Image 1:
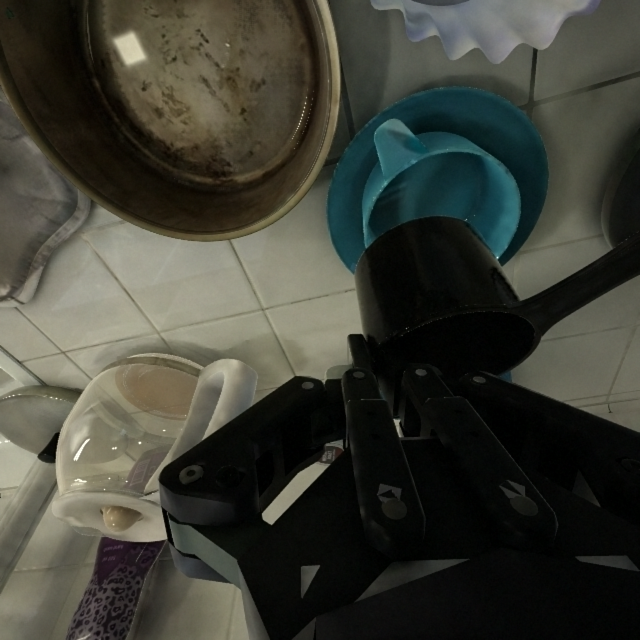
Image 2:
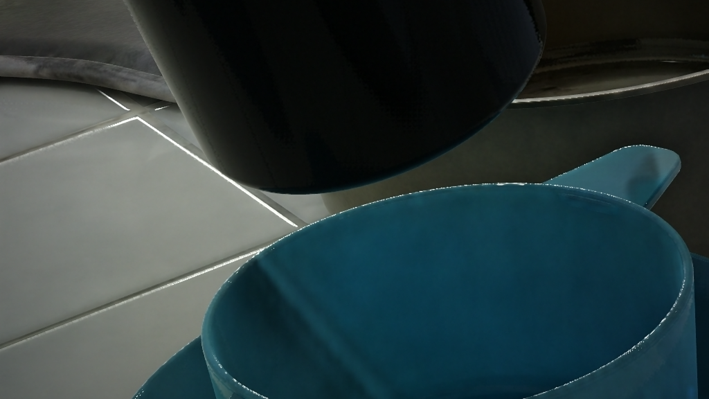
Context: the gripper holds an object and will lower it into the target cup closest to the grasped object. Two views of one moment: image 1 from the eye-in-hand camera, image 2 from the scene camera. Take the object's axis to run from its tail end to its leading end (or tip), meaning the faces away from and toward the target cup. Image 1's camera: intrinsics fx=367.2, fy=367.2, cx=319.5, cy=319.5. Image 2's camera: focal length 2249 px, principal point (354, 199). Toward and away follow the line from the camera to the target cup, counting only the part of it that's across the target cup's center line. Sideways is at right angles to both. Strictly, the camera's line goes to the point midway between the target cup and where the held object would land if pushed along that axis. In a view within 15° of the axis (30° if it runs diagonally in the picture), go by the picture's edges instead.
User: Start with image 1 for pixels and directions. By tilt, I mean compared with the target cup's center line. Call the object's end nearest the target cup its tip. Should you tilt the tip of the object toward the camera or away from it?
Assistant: away
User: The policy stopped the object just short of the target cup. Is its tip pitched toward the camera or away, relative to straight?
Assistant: Its tip is pitched toward the camera.
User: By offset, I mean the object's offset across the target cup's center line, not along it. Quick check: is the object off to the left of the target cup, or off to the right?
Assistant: It's off to the left.
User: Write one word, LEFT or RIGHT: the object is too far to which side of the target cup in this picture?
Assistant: LEFT
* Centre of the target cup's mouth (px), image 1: (440, 229)
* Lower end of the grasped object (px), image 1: (416, 265)
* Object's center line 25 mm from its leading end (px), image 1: (429, 300)
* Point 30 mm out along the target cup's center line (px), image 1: (453, 254)
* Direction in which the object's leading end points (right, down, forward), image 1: [-0.10, -0.80, 0.59]
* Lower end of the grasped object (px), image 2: (376, 88)
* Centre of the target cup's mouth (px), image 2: (445, 292)
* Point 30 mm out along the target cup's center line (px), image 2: (423, 151)
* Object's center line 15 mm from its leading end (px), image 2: (349, 24)
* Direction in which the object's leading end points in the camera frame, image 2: [0.34, 0.77, 0.54]
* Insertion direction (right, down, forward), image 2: [0.16, 0.89, 0.43]
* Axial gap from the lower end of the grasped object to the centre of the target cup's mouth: 36 mm
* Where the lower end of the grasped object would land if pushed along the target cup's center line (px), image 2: (403, 251)
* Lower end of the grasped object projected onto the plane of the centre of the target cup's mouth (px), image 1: (405, 233)
